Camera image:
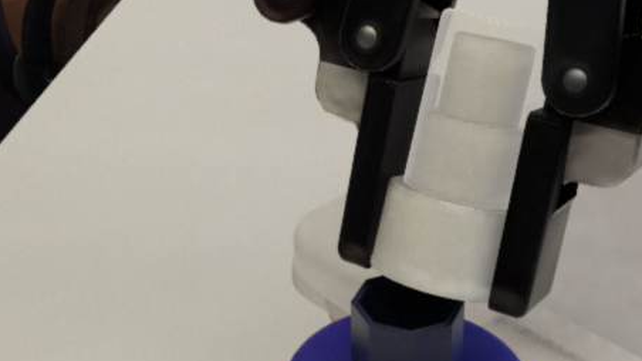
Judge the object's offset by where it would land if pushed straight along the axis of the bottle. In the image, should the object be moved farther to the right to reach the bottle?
No

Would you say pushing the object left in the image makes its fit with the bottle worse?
No

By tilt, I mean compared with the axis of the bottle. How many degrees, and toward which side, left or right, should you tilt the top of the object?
11 degrees, left

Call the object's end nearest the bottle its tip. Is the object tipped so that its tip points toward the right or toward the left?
Its tip points toward the left.

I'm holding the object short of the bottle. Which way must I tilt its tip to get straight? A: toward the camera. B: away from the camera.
B
